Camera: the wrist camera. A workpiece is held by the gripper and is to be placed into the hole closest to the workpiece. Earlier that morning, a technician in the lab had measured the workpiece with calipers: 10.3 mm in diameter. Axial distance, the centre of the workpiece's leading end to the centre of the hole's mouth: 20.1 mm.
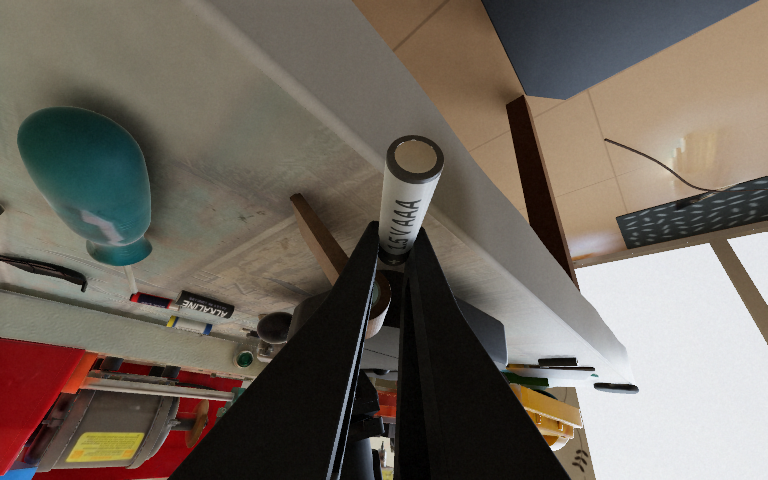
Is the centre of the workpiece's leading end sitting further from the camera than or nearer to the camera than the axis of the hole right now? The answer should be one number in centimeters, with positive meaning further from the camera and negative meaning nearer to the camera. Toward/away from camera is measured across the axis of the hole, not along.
0.71

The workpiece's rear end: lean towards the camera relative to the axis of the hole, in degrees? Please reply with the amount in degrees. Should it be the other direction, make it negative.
6
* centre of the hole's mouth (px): [362, 292]
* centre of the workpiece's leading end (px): [392, 252]
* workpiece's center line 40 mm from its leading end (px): [412, 171]
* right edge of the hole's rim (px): [378, 294]
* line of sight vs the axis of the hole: 20°
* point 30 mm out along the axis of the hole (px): [365, 253]
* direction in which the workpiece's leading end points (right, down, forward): [-0.06, 0.42, 0.90]
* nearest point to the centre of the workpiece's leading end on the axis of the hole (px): [364, 269]
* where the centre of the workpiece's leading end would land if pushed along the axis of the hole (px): [386, 277]
